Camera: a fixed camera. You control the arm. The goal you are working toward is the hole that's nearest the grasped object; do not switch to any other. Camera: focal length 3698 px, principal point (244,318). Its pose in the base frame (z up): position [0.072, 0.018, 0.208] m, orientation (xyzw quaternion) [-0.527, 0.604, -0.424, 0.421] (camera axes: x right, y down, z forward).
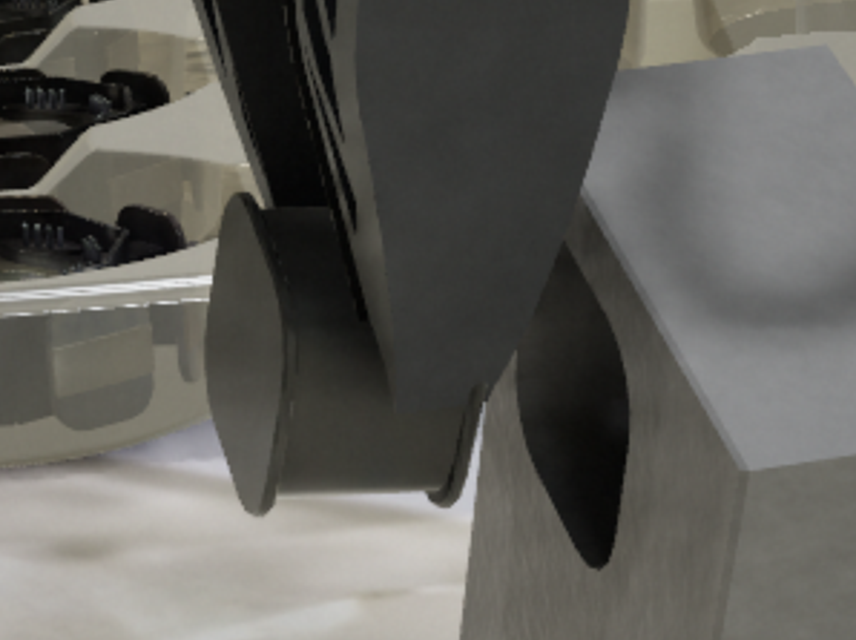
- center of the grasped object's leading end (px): (451,346)
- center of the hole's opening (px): (570,396)
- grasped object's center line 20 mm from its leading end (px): (252,353)
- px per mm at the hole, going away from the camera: 3.2
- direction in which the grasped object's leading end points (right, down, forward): [0.97, -0.04, 0.25]
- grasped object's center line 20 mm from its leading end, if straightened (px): (253,374)
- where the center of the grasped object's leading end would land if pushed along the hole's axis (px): (588,326)
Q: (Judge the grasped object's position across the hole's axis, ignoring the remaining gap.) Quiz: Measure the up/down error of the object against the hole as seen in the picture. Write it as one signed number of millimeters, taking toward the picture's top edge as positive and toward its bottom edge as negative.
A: +7 mm
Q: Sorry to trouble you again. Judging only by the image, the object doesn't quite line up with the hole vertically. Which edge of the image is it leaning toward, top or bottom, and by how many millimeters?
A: Top, 7 mm
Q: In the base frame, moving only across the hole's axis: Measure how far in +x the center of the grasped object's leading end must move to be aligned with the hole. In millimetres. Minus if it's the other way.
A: 6
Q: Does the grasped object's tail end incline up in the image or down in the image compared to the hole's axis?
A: up
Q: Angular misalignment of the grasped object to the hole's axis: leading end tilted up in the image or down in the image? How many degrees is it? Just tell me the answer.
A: down, 6 degrees
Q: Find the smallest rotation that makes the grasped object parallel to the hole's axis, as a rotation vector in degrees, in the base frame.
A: [-5, -1, 1]
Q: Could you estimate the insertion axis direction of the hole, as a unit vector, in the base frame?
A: [0.18, -0.98, 0.00]
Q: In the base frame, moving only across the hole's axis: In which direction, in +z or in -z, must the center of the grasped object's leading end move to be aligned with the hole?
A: -z
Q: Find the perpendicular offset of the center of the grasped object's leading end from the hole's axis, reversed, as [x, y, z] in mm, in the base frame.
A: [6.2, 1.1, -9.1]
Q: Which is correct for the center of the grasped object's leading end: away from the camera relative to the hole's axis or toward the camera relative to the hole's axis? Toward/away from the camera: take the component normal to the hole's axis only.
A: toward
